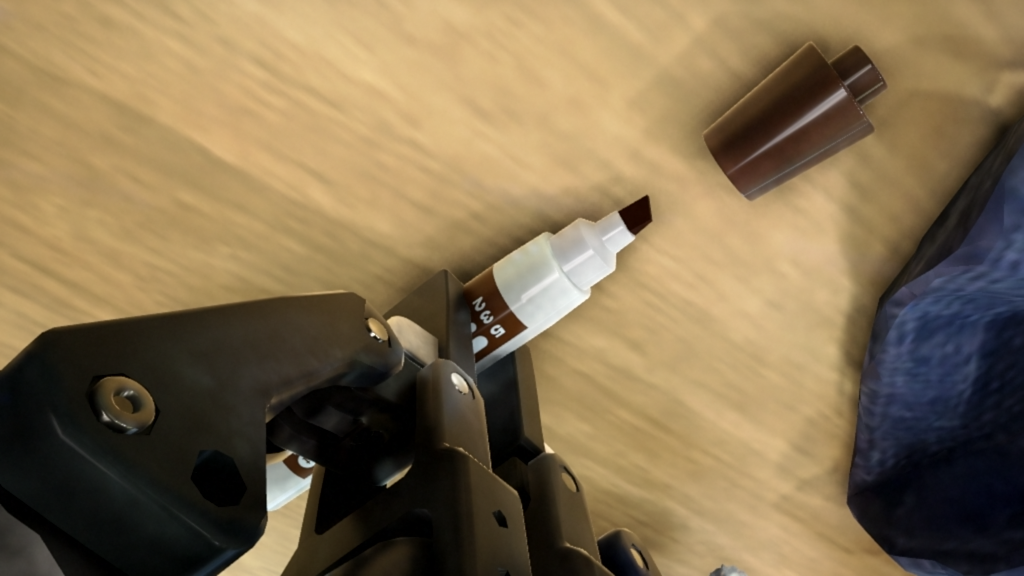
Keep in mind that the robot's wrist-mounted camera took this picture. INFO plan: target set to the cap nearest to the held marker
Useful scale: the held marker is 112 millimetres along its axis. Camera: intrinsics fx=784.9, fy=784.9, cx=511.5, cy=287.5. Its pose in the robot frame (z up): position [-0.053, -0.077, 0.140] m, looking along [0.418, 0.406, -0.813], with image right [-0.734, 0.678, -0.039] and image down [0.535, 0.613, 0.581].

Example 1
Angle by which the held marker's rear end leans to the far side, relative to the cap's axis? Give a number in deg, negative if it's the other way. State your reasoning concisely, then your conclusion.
Leading end at [652, 202]
50 mm back along its center line: [456, 337]
If it were straight, that would be at [467, 334]
The difference has a component of 12.7 px to the near side
At about 2.32 px/mm, that's 12.7 / 2.32 = 5.5 mm
Its rear end leans asin(5.5 / 50) = 6° that way, so its leading end points to the far side
=> -6

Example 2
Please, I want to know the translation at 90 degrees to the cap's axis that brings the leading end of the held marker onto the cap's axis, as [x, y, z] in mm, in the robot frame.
[0.0, 1.5, 2.9]

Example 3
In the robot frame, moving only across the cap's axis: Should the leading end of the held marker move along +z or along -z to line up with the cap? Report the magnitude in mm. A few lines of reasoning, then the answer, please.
Move toward the bottom of the picture ≈ 2.7 mm, along [0.00, 0.88, 0.47]
Move to the far side ≈ -1.9 mm, along [0.00, 0.47, -0.88]
z: 2.7 × 0.47 + -1.9 × -0.88 = 2.9 mm
=> 2.9 mm +z

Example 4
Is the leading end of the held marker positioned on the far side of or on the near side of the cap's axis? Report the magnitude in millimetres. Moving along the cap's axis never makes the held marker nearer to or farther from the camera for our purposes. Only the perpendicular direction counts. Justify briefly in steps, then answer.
Leading end at [652, 202], cap at [727, 167]
Gap along the axis ≈ 15.2 mm
Pushed straight in, it lands at [719, 154]
Its miss has a component of 1.4 px to the far side
Scale that way ≈ 0.75 px/mm
Offset = 1.4 / 0.75 = 1.9 mm
=> 1.9 mm to the far side

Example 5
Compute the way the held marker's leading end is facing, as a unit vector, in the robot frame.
[-0.99, 0.07, -0.08]

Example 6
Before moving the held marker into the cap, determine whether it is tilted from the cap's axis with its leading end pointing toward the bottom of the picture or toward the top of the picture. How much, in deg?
1° down
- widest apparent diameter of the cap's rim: 76 px
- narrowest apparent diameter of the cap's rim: 11 px
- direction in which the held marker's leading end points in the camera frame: [0.78, -0.54, -0.32]
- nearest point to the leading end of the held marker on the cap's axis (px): [659, 215]
